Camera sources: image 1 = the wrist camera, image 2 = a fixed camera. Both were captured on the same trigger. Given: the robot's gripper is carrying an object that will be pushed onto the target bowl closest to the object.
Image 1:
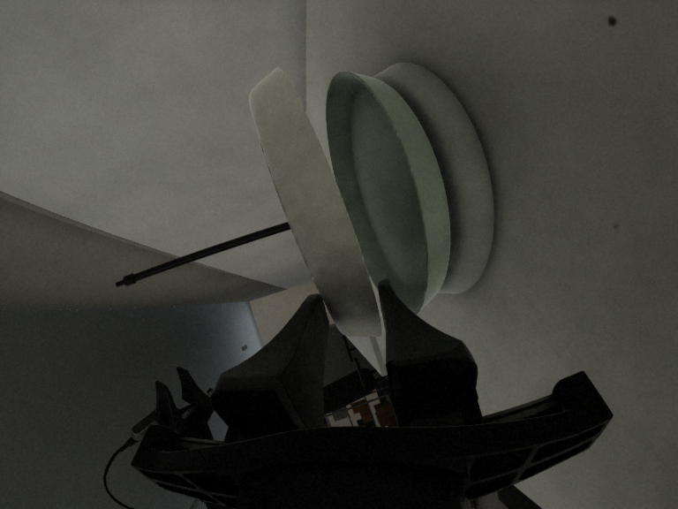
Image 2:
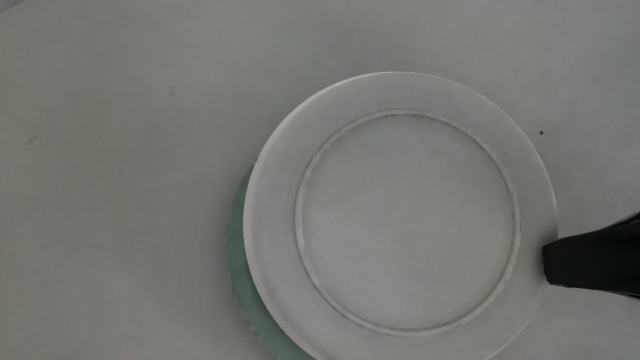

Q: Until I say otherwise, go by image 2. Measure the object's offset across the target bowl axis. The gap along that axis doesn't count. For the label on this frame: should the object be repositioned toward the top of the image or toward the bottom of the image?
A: Bottom

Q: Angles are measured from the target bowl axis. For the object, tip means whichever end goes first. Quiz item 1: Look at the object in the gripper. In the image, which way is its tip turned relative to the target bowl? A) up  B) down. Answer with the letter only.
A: A

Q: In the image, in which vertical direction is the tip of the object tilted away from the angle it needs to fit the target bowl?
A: Up

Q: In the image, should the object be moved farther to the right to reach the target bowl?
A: No

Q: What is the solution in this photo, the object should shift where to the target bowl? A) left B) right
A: A
